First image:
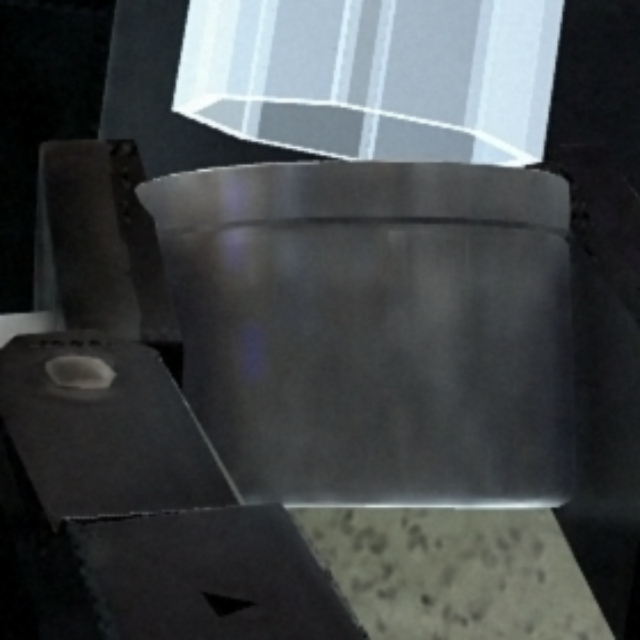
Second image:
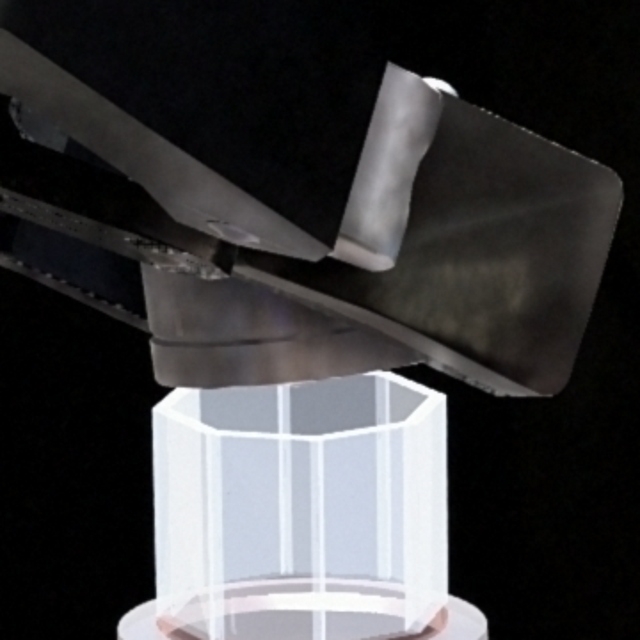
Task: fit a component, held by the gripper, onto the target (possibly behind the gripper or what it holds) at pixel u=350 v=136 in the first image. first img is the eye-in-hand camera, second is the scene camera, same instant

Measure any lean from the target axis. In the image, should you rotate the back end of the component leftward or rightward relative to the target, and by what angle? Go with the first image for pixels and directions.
Leftward, 10°
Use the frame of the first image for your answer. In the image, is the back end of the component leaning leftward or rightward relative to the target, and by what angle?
Rightward, 10°
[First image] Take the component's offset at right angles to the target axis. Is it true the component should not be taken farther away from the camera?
Yes
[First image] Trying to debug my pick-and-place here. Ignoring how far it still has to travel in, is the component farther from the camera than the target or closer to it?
Farther
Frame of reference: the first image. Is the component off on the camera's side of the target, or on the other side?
the other side
